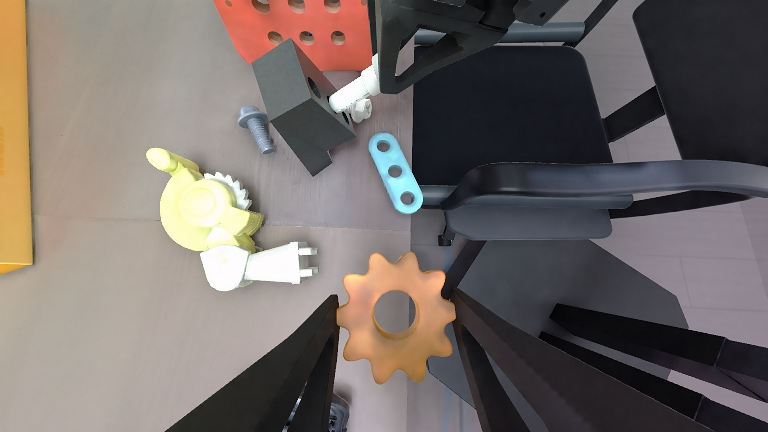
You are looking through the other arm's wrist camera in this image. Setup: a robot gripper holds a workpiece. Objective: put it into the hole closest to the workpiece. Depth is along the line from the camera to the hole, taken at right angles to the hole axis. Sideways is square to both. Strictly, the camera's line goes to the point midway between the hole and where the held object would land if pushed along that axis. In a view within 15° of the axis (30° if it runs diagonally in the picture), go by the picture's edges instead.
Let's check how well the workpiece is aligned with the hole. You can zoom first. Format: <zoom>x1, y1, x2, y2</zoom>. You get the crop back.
<zoom>310, 50, 410, 150</zoom>
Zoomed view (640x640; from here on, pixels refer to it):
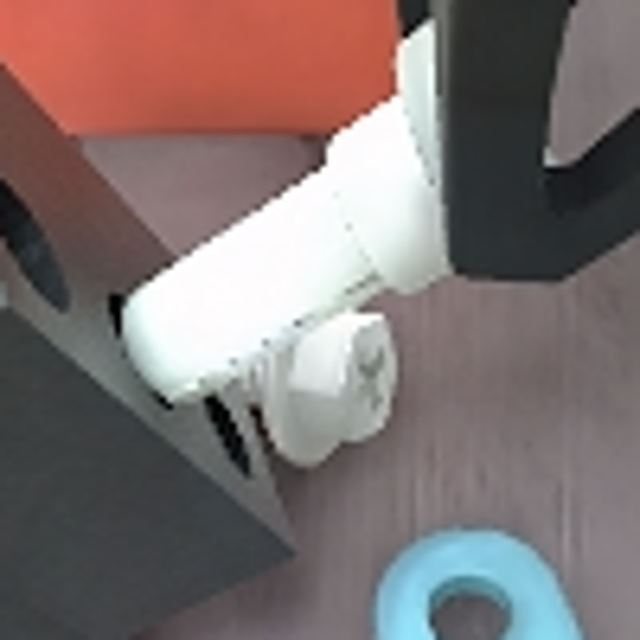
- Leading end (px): (150, 356)
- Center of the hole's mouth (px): (141, 351)
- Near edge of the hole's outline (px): (128, 358)
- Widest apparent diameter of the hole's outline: 132 px
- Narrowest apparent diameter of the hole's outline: 30 px
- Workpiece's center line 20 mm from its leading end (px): (270, 282)
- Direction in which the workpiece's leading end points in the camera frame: [-0.85, 0.25, 0.46]
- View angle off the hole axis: 75°
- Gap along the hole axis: 2 mm
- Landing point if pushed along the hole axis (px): (139, 363)
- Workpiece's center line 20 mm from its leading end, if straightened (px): (283, 285)
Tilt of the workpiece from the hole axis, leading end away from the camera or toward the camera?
Away
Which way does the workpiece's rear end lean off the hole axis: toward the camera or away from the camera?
Toward
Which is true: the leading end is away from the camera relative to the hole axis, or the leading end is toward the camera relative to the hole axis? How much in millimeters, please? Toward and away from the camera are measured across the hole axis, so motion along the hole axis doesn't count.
Can't tell exactly from this view: probably between 13 mm toward and 1 mm away. I'd look again from closer, or from another side.
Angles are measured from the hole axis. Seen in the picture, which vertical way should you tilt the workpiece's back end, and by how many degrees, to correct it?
Down, 3°
